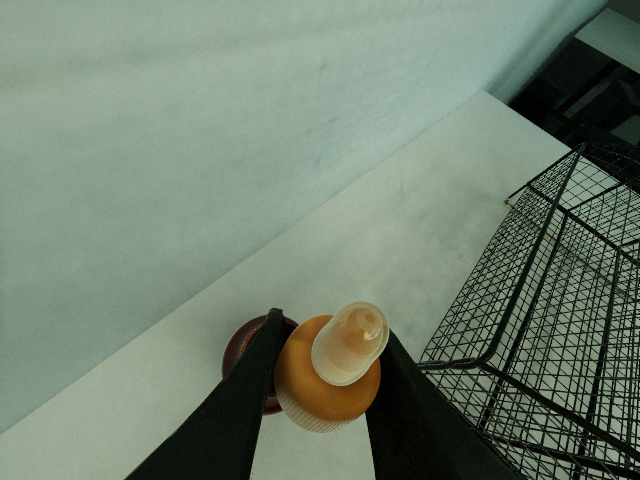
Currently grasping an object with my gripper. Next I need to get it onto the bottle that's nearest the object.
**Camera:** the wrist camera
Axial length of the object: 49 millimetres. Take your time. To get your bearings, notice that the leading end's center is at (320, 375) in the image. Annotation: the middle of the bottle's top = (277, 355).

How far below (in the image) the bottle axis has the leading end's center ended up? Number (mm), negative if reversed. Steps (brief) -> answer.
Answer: Leading end at (320, 375), bottle at (277, 355)
Gap along the axis ≈ 7.6 mm
Pushed straight on, it lands at (316, 375)
Its miss has a component of 19.9 px down in the image
Scale that way ≈ 2.95 px/mm
Offset = 19.9 / 2.95 = 6.7 mm
So: 6.7
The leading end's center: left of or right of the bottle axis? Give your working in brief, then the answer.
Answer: Leading end at (320, 375), bottle at (277, 355)
Gap along the axis ≈ 7.6 mm
Pushed straight on, it lands at (316, 375)
Its miss has a component of 39.6 px right
Scale that way ≈ 2.61 px/mm
Offset = 39.6 / 2.61 = 15.2 mm
So: right
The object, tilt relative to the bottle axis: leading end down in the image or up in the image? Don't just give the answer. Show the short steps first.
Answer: Leading end at (320, 375)
30 mm back along its center line: (343, 343)
If it were straight, that would be at (348, 374)
The difference has a component of 31.5 px up in the image
At about 4.3 px/mm, that's 31.5 / 4.3 = 7.3 mm
Its tail end leans asin(7.3 / 30) = 14° that way, so its leading end points down in the image
So: down
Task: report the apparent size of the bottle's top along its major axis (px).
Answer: 72 px
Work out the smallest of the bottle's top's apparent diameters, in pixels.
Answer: 64 px
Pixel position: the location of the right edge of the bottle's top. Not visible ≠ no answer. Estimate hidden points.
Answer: (309, 355)
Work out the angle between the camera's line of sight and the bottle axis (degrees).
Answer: 6 degrees
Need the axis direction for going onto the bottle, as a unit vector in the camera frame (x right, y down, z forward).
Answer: [-0.23, 0.48, 0.85]
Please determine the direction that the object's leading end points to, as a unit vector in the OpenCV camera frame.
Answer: [-0.20, 0.68, 0.71]
